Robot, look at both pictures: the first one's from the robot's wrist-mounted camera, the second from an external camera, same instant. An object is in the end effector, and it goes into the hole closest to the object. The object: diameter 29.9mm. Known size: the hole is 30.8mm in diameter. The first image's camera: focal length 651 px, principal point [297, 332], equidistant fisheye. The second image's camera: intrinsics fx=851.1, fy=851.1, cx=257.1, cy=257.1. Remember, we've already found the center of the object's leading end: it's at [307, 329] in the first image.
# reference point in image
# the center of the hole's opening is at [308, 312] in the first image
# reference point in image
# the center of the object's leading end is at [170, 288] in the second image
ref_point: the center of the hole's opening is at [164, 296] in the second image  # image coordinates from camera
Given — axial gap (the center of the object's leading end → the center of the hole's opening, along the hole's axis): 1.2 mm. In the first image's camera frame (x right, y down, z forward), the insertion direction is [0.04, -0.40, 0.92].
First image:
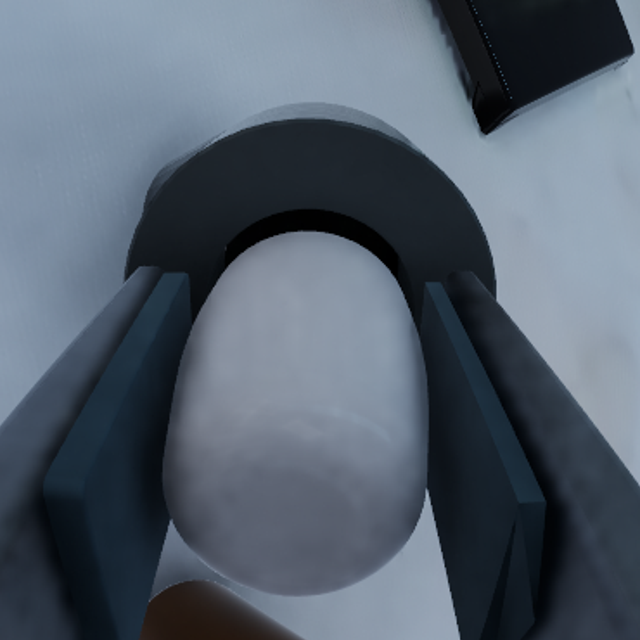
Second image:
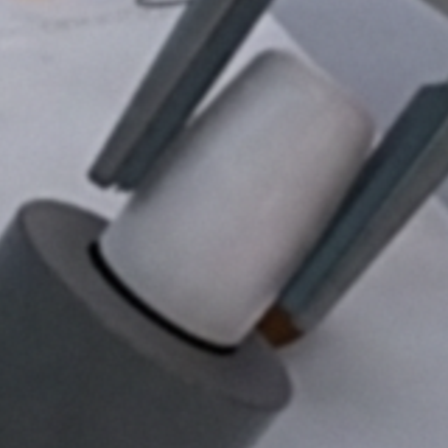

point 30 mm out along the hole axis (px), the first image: [303, 421]
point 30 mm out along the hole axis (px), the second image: [270, 154]
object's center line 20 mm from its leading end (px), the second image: [240, 197]
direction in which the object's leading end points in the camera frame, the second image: [-0.61, 0.77, 0.20]
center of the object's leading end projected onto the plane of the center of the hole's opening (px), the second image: [166, 294]
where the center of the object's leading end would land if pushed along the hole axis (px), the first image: [307, 326]
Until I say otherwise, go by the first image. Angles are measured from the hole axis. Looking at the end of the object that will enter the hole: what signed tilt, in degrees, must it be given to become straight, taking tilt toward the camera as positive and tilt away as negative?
2°
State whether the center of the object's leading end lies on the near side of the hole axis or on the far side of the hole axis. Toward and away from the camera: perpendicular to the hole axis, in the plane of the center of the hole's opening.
far side
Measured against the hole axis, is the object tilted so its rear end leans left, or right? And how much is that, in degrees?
left, 1°
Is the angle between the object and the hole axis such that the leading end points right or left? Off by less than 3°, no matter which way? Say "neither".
neither
